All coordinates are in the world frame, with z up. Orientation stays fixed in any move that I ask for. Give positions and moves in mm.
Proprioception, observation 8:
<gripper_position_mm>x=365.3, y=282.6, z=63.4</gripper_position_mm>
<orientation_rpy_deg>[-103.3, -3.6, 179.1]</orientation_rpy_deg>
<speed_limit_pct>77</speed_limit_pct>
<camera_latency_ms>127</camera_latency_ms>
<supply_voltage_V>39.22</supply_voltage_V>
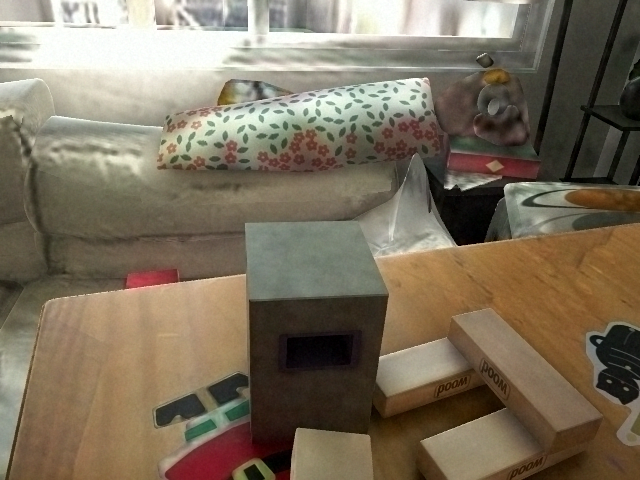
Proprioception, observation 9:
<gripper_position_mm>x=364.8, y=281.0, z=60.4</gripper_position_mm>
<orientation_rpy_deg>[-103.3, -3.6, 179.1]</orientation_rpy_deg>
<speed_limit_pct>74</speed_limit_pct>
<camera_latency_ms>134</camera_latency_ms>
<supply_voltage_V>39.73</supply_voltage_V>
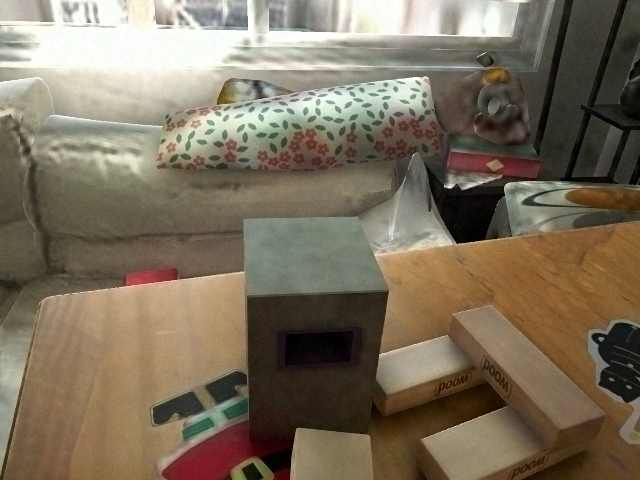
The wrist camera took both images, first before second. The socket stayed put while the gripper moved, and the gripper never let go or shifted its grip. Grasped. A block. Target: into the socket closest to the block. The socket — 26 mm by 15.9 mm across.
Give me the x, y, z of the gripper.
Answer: x=364.8, y=281.0, z=60.4
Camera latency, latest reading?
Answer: 134 ms
